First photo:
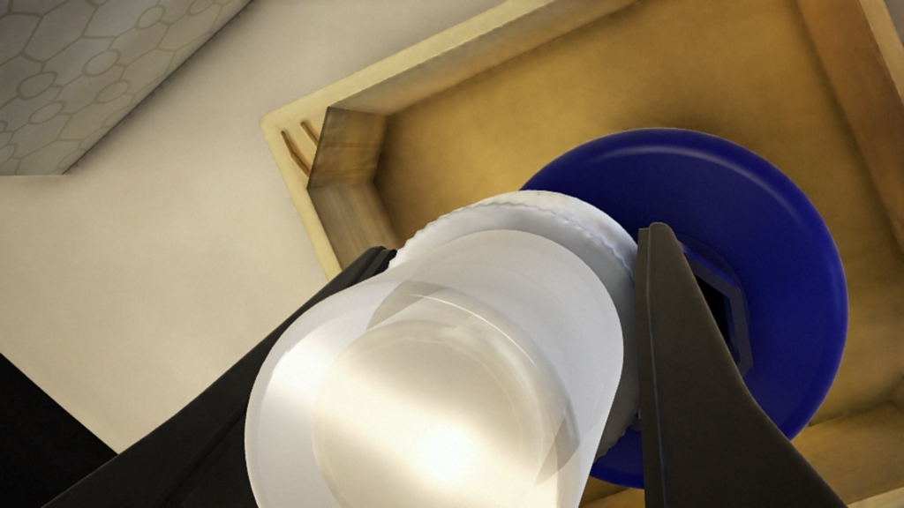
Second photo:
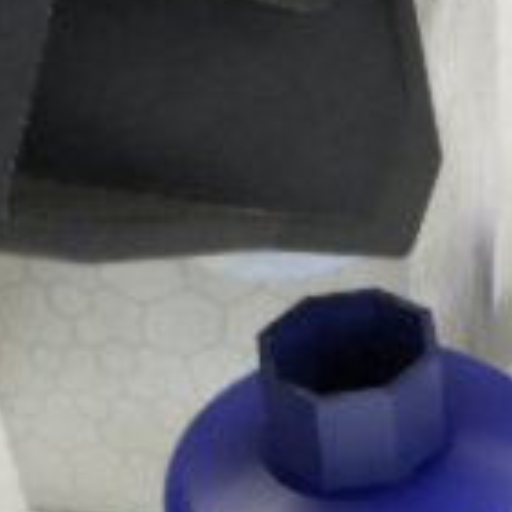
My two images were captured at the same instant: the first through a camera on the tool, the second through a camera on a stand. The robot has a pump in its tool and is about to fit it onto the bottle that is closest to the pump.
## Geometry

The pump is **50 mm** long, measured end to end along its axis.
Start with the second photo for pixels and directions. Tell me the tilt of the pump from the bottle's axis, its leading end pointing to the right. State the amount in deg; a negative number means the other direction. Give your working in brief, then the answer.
Leading end at (294, 215)
10 mm back along its center line: (282, 139)
If it were straight, that would be at (285, 140)
The difference has a component of 3.5 px to the left
At about 8.83 px/mm, that's 3.5 / 8.83 = 0.4 mm
Its tail end leans asin(0.4 / 10) = 2° that way, so its leading end points to the right
Answer: 2
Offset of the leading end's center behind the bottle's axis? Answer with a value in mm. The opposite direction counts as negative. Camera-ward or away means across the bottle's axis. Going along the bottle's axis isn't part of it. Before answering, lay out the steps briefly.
Leading end at (294, 215), bottle at (345, 343)
Gap along the axis ≈ 9.3 mm
Pushed straight on, it lands at (302, 280)
Its miss has a component of 67.4 px away from the viewer
Scale that way ≈ 4.94 px/mm
Offset = 67.4 / 4.94 = 13.6 mm
Answer: 13.6
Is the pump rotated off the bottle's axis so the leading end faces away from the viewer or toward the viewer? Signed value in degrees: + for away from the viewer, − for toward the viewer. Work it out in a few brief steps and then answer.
Leading end at (294, 215)
10 mm back along its center line: (282, 139)
If it were straight, that would be at (285, 140)
The difference has a component of 1.6 px away from the viewer
At about 4.46 px/mm, that's 1.6 / 4.46 = 0.4 mm
Its tail end leans asin(0.4 / 10) = 2° that way, so its leading end points toward the viewer
Answer: -2
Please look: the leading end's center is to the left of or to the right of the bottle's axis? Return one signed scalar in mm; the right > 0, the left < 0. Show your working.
Leading end at (294, 215), bottle at (345, 343)
Gap along the axis ≈ 9.3 mm
Pushed straight on, it lands at (302, 280)
Its miss has a component of 36.5 px to the left
Scale that way ≈ 8.45 px/mm
Offset = 36.5 / 8.45 = 4.3 mm
Answer: -4.3
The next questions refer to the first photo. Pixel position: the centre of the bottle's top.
(657, 341)
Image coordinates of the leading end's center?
(532, 316)
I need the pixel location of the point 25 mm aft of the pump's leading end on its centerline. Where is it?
(486, 366)
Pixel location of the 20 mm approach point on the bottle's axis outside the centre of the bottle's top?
(661, 380)
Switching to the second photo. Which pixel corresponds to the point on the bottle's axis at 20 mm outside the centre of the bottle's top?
(331, 193)
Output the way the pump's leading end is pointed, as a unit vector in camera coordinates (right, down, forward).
[0.23, 0.71, 0.66]
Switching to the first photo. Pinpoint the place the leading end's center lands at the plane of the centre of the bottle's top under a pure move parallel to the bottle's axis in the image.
(540, 303)
